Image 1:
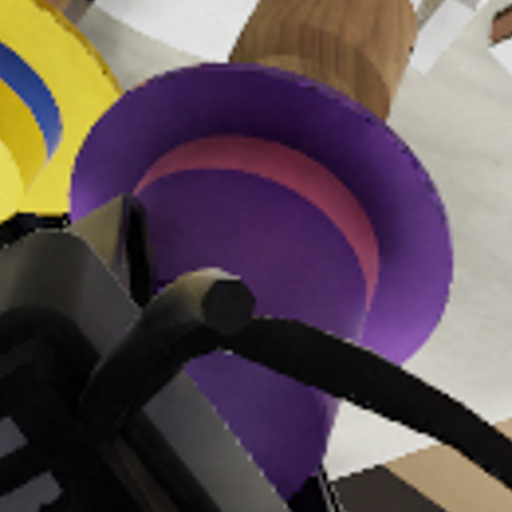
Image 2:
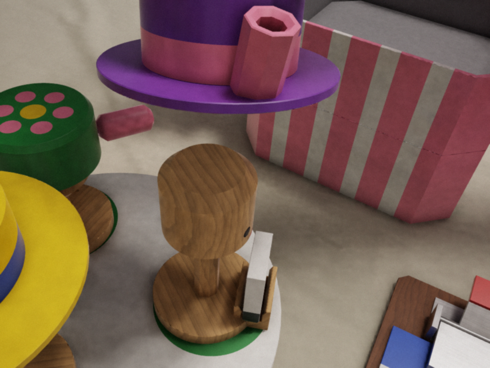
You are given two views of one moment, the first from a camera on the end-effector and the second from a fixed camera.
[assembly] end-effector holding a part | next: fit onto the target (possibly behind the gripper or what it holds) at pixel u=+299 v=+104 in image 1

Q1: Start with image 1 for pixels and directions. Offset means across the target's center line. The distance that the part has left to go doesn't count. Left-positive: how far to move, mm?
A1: 3 mm

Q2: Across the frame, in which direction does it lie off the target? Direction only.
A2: right

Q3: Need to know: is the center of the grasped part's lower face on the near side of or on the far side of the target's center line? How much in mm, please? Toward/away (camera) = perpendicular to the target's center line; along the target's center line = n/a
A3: 4 mm to the near side

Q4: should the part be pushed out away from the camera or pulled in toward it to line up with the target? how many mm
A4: pushed out away from the camera, 4 mm

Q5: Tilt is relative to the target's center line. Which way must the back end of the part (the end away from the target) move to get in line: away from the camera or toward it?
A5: Away from the camera

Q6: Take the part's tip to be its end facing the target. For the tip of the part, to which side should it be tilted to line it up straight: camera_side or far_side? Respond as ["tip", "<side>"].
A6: ["tip", "camera_side"]
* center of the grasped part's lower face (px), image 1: [256, 236]
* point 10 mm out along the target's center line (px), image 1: [284, 136]
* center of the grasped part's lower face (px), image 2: [220, 70]
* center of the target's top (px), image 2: [208, 167]
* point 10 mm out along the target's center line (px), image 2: [208, 146]
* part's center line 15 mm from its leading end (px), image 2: [221, 22]
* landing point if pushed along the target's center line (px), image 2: [217, 161]
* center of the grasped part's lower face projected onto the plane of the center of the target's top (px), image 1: [317, 100]
